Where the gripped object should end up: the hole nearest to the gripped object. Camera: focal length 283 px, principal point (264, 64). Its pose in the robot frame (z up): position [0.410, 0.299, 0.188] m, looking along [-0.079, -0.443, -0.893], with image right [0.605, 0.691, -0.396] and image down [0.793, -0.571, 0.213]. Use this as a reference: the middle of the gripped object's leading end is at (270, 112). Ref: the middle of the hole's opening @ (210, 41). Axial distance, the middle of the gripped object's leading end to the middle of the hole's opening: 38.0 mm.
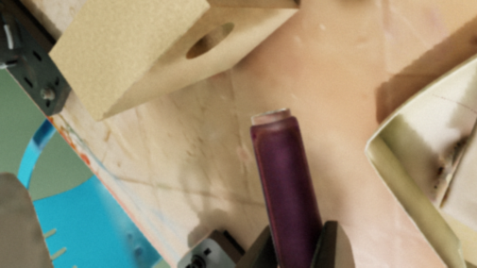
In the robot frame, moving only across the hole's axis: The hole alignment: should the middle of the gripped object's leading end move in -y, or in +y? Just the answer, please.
-y

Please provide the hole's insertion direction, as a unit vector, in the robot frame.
[-1.00, 0.00, 0.00]

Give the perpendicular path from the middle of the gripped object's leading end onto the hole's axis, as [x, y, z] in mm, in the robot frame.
[0.0, -1.7, 1.0]

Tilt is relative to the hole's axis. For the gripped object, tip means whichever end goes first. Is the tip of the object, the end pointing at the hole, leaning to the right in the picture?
Yes

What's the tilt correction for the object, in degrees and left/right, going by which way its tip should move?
24° left
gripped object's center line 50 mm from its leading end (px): (299, 240)
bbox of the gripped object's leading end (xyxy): [251, 107, 290, 117]
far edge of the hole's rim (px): (215, 46)
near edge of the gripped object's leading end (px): (271, 113)
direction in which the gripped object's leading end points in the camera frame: [-0.22, -0.97, 0.10]
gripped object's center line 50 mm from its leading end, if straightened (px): (348, 215)
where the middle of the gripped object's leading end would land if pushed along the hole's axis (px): (214, 38)
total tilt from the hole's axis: 24°
